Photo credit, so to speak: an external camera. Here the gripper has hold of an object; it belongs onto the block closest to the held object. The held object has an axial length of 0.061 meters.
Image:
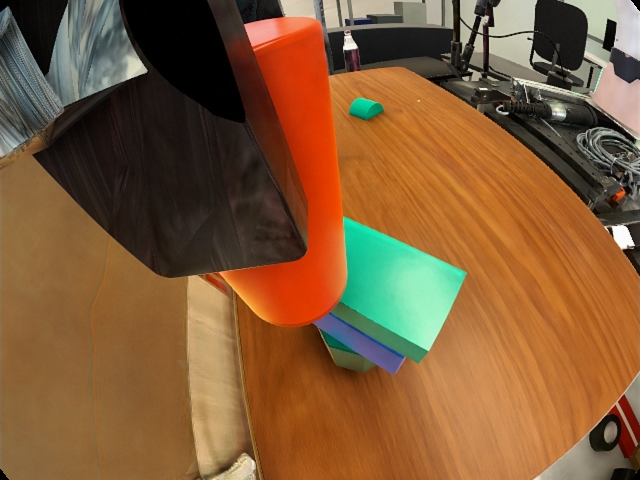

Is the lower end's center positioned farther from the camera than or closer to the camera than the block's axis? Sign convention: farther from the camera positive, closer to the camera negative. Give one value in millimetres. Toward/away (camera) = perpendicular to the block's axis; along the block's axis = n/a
-4

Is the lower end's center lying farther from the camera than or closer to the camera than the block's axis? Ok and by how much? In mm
4 mm closer

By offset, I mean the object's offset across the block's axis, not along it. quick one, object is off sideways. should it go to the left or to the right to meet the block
to the right

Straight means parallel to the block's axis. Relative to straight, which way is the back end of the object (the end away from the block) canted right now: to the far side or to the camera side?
Camera side

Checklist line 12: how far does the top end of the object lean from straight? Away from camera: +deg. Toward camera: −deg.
-3.3°
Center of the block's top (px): (360, 263)
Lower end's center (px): (294, 277)
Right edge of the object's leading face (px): (346, 266)
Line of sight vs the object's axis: 30.7°
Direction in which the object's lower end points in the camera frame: [0.12, 0.58, 0.80]
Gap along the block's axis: 6 mm
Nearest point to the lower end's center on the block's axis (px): (360, 251)
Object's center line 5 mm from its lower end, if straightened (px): (290, 267)
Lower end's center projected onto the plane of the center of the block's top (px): (298, 287)
